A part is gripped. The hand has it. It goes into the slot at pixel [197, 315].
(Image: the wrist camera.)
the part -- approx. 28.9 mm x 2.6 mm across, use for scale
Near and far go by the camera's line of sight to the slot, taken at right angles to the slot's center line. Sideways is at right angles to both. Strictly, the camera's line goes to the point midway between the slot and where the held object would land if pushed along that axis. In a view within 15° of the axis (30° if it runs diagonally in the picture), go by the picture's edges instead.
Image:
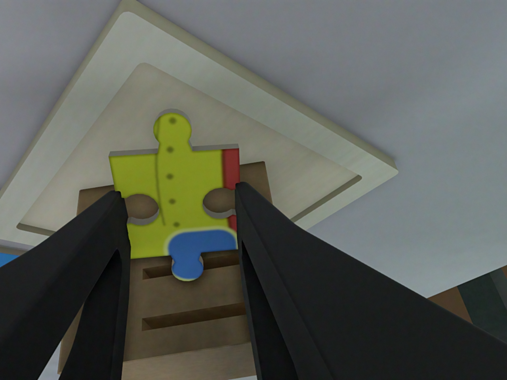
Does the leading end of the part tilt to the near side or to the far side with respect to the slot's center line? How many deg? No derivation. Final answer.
20° to the near side
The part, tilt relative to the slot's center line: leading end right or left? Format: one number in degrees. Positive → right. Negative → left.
-17
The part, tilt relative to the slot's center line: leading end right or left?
left
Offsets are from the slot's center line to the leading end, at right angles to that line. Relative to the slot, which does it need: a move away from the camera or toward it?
toward
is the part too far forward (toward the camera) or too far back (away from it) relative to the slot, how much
too far back, 9.4 mm
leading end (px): (188, 277)
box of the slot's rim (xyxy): [141, 300, 253, 331]
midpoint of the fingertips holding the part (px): (181, 207)
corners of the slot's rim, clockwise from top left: (141, 318), (251, 300), (253, 313), (141, 331)
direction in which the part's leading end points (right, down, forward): [0.01, 0.86, 0.51]
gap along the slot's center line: 3.0 mm
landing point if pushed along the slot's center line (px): (191, 281)
